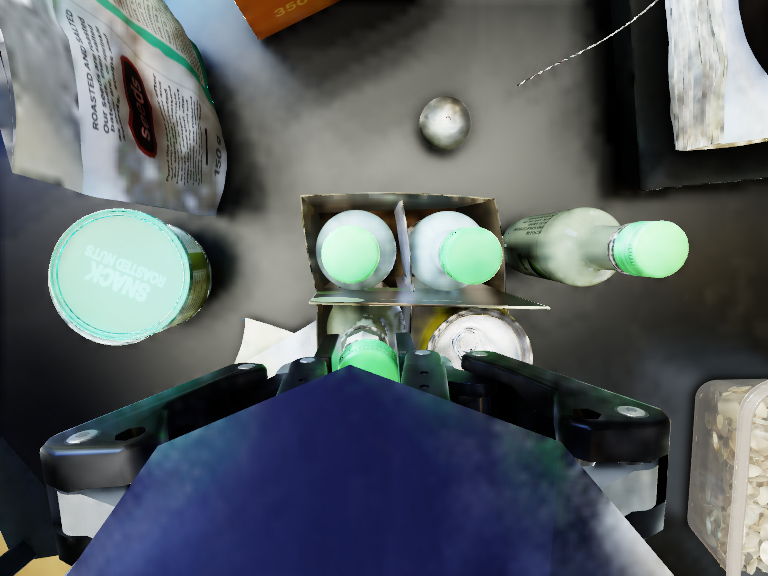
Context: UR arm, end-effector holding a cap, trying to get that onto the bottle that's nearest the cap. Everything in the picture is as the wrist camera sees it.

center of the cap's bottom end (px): (368, 368)
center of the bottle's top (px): (362, 359)
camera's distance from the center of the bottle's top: 19.1 cm
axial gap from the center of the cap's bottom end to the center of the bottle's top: 12.8 mm
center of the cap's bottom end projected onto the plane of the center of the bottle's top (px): (369, 359)

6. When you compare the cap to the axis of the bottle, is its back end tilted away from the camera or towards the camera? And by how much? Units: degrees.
0°

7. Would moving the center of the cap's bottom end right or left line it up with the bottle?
left

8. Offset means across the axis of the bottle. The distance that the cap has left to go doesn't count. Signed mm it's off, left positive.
-3.0 mm

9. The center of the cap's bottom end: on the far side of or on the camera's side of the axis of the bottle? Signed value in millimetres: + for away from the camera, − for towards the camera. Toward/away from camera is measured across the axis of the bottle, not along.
-0.4

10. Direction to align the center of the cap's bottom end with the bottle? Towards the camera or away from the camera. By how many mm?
0.4 mm away
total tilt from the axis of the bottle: 0°
